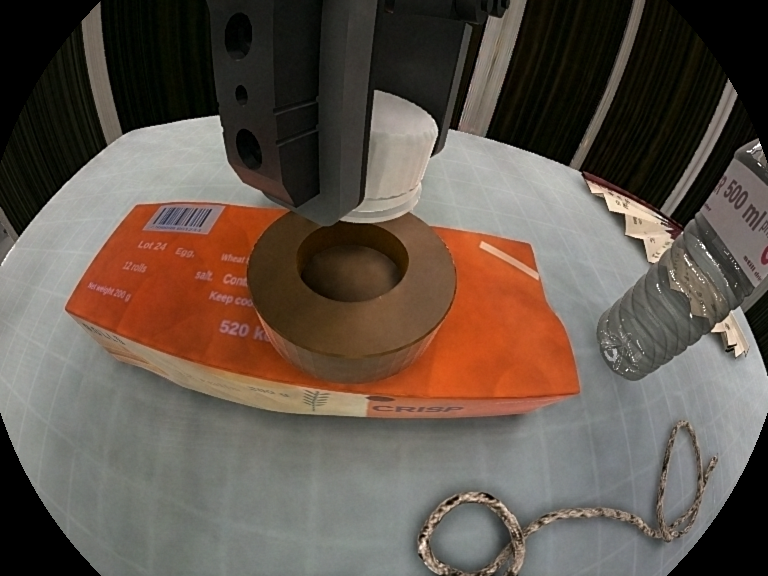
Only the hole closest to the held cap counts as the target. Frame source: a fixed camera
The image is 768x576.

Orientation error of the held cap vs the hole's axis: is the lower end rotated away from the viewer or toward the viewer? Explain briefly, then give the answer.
If it were straight, the held cap would be seen about 60° from end-on
It's seen about 56° from end-on
Its top leans 60 - 56 = 4° toward the viewer, so its lower end points away from the viewer
So: Away
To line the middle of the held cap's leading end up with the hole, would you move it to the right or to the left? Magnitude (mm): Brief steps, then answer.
Lower end at [357, 179], hole at [353, 256]
Gap along the axis ≈ 26.3 mm
Pushed straight in, it lands at [351, 256]
Its miss has a component of 1.9 px to the left
Scale that way ≈ 3.34 px/mm
Offset = 1.9 / 3.34 = 0.6 mm
So: 0.6 mm right
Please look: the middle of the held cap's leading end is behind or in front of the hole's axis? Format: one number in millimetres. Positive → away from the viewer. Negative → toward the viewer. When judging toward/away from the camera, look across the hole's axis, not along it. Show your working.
Lower end at [357, 179], hole at [353, 256]
Gap along the axis ≈ 26.3 mm
Pushed straight in, it lands at [351, 256]
Its miss has a component of 0.2 px away from the viewer
Scale that way ≈ 2.4 px/mm
Offset = 0.2 / 2.4 = 0.1 mm
So: 0.1
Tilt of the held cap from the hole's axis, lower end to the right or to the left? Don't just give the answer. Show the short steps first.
Lower end at [357, 179]
10 mm back along its center line: [366, 142]
If it were straight, that would be at [360, 140]
The difference has a component of 5.5 px to the right
At about 4.65 px/mm, that's 5.5 / 4.65 = 1.2 mm
Its top leans asin(1.2 / 10) = 7° that way, so its lower end points to the left
So: Left
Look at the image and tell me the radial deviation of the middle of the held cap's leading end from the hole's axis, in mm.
0.6
